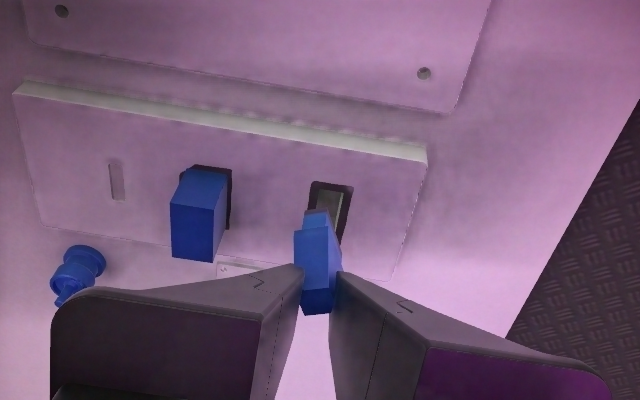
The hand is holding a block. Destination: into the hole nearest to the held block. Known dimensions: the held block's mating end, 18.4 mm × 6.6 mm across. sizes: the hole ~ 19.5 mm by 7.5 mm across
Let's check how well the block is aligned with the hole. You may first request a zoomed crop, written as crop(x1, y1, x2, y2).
crop(230, 140, 410, 320)
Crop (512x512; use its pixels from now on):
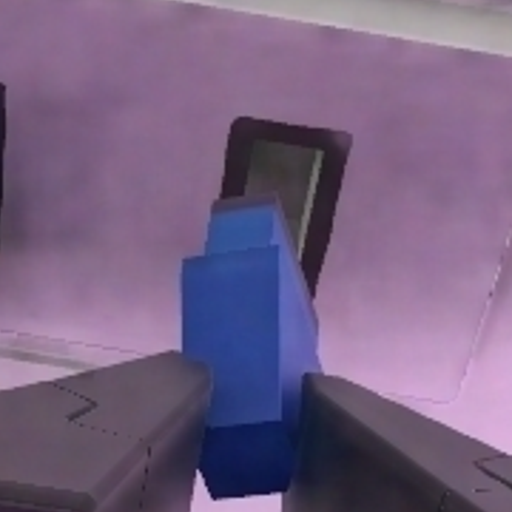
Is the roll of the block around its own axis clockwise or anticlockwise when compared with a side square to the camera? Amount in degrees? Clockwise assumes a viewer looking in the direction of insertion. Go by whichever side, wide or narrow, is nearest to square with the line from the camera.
anticlockwise, 19°
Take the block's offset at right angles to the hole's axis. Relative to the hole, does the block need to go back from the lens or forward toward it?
Back from the lens, 1.8 mm.
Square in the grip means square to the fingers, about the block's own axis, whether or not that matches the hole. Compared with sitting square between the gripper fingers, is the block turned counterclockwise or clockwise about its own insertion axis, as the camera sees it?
Counterclockwise
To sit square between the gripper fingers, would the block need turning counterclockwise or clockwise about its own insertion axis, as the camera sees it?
Clockwise
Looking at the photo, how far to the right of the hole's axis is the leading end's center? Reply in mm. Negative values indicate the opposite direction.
-0.2
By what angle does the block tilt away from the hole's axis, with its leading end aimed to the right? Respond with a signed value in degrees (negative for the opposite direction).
-1
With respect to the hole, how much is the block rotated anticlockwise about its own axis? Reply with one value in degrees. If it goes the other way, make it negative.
23
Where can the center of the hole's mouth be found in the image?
(275, 214)
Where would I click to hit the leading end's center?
(267, 263)
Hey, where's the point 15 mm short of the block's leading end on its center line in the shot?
(255, 371)
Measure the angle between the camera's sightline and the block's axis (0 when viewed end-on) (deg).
43°
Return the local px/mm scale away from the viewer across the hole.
7.1
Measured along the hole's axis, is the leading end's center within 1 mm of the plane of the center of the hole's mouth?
no
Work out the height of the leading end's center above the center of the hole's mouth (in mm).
9.8 mm
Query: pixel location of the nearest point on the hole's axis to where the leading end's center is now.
(268, 276)
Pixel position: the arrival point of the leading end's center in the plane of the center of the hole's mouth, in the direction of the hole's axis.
(274, 201)
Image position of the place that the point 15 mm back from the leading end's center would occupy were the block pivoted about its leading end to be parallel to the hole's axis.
(254, 369)
